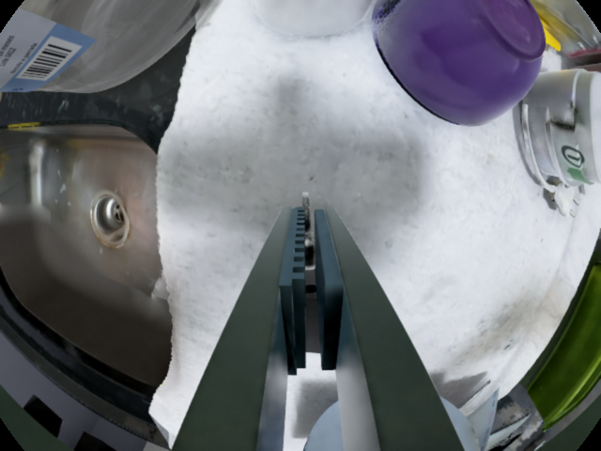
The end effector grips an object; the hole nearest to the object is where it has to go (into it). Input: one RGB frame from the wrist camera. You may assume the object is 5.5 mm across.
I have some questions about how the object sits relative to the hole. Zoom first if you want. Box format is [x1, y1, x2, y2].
[230, 170, 380, 320]
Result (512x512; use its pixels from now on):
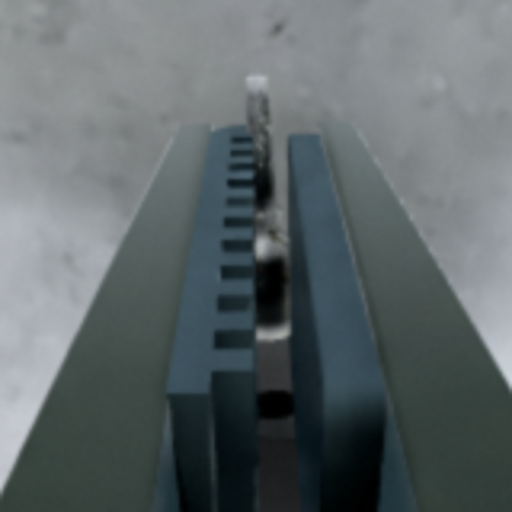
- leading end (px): [268, 334]
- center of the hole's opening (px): [274, 404]
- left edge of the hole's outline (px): [244, 405]
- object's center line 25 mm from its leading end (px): [257, 95]
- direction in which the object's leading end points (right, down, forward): [0.05, 0.95, 0.30]
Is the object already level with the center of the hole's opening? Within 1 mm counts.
no
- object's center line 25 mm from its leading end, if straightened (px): [256, 93]
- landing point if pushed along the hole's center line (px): [272, 413]
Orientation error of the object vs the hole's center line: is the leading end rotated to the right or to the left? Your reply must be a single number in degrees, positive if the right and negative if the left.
0
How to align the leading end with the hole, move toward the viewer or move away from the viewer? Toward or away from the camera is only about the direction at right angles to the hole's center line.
away
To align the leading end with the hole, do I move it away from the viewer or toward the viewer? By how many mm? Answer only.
away, 1.9 mm
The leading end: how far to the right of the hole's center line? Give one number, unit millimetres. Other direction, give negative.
-0.2
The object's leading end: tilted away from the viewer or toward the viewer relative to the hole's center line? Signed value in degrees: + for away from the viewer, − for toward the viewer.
+3
